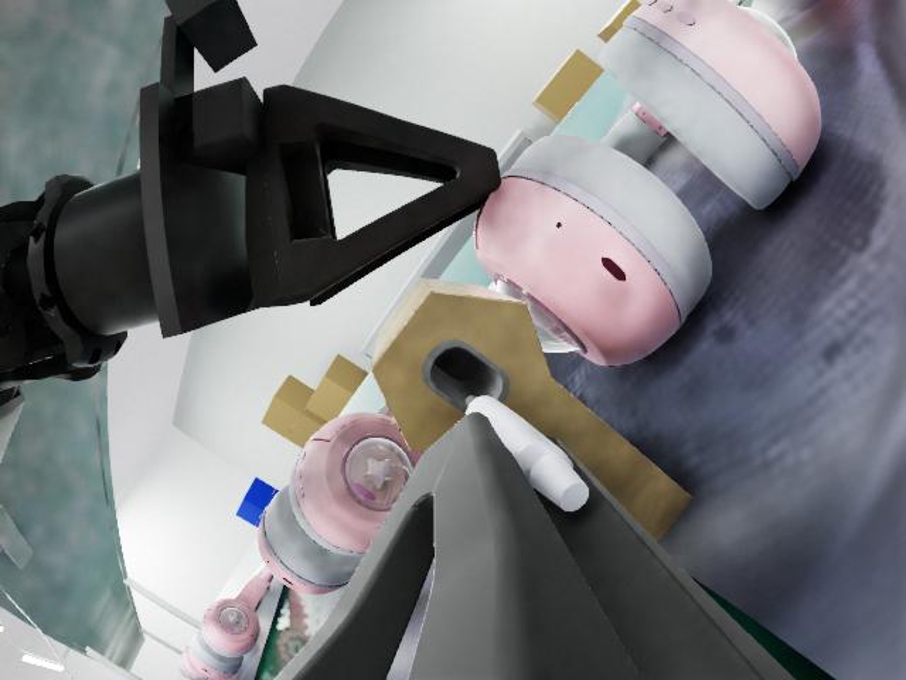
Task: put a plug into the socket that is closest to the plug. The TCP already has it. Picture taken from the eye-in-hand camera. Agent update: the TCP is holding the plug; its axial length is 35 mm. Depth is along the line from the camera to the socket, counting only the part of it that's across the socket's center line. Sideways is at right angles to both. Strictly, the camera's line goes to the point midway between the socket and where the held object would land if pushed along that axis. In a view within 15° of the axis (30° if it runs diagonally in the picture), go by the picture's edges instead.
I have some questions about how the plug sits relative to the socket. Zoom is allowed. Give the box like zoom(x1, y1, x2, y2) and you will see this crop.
zoom(380, 310, 630, 560)
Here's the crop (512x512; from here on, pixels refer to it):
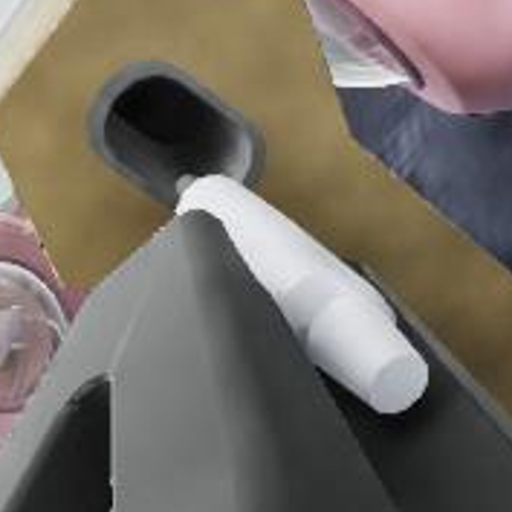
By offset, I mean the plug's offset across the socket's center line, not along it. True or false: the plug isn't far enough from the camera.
False
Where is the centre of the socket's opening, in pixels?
(179, 143)
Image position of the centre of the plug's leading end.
(211, 203)
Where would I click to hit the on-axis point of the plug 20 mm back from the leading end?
(299, 288)
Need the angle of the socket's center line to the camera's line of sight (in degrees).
19
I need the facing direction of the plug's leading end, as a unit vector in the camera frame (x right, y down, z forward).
[-0.25, -0.15, 0.96]
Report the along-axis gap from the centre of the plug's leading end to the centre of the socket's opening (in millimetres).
3
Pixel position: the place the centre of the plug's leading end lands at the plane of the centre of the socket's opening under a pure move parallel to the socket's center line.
(205, 192)
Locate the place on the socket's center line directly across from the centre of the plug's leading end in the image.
(183, 152)
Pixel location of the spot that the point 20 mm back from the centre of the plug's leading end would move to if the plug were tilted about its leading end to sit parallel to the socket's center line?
(264, 302)
